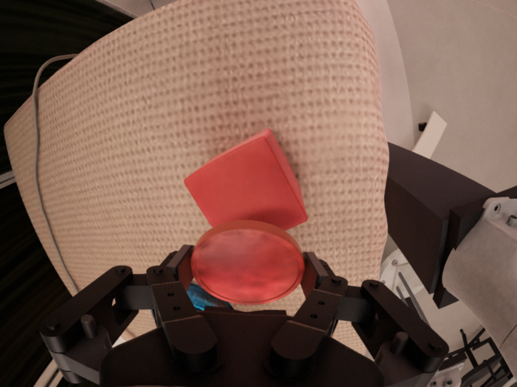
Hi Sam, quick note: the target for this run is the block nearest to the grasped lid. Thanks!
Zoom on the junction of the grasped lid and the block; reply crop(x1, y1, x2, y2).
crop(130, 50, 410, 330)
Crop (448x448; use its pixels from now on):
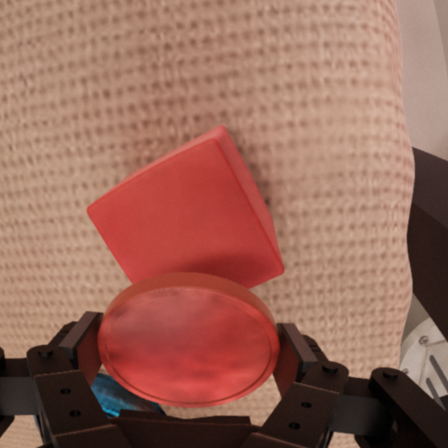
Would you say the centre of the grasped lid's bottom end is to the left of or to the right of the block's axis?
Right
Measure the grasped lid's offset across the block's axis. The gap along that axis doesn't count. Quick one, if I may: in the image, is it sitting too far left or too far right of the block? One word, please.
right
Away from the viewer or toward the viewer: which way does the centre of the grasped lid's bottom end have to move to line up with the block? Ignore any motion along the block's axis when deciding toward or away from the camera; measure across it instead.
Toward
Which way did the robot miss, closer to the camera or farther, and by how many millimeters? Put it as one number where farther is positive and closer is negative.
+24.4 mm
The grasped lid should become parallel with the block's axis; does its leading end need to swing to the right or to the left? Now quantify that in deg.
Right, 7 degrees
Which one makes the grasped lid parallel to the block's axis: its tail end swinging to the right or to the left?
Left
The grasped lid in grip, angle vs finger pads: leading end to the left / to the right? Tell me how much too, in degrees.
0 degrees
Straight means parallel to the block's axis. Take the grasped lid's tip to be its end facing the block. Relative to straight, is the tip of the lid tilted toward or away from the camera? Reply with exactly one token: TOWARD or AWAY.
TOWARD
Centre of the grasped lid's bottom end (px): (188, 342)
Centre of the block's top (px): (183, 241)
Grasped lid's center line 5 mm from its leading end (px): (188, 351)
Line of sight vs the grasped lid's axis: 47 degrees
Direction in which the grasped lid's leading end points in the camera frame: [0.01, -0.49, 0.87]
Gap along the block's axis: 39.1 mm
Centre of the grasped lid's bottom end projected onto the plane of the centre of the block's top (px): (199, 293)
